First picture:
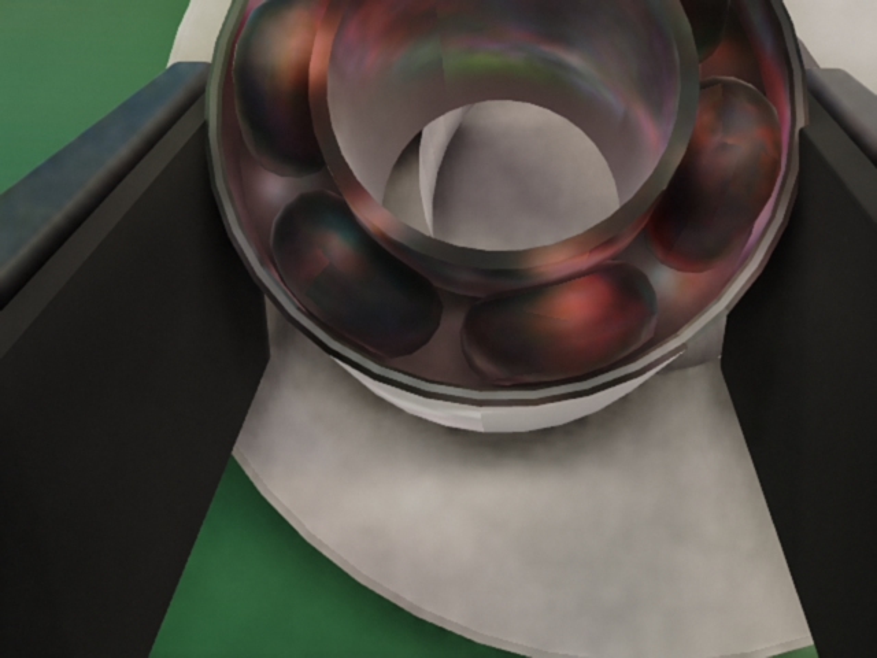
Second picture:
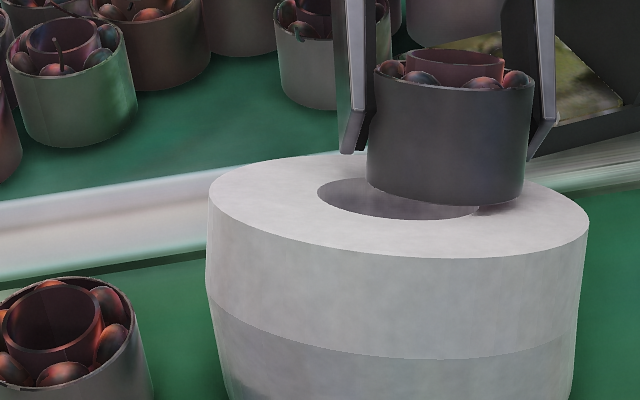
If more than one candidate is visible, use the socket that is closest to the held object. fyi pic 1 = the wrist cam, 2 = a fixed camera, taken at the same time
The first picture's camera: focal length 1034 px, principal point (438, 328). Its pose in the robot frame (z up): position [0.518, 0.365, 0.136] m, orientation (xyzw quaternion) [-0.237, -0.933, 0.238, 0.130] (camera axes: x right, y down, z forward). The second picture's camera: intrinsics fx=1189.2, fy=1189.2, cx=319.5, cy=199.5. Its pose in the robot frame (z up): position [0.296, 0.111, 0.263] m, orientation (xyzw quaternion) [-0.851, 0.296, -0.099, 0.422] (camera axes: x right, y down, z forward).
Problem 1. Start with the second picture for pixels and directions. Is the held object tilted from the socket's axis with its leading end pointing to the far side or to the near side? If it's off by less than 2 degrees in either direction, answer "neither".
neither

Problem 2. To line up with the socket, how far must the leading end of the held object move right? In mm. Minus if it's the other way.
-12

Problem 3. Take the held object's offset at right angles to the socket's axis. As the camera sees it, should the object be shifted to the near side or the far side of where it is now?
the near side

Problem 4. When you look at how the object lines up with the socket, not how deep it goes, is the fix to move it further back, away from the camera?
No

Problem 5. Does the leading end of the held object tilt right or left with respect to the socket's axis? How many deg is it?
0 degrees

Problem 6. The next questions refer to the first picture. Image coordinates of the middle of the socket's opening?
(630, 162)

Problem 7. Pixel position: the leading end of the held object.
(499, 217)

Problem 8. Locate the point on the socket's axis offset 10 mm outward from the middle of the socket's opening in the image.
(643, 132)

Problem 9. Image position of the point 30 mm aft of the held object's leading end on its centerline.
(501, 114)

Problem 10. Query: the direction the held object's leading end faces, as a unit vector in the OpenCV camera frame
[0.05, 0.16, 0.99]

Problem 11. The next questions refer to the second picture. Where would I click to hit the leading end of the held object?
(443, 184)

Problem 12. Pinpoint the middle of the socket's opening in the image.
(397, 197)

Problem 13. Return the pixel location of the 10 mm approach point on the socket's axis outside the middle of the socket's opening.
(400, 162)

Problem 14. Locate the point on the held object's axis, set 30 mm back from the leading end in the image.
(453, 81)

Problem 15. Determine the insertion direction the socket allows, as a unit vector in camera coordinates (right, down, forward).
[-0.06, 0.96, 0.26]

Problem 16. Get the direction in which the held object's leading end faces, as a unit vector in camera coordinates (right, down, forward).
[-0.06, 0.96, 0.28]

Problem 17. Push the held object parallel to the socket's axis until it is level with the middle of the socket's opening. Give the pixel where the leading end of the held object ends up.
(442, 193)

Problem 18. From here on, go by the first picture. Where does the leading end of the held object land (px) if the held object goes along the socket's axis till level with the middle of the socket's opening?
(499, 223)
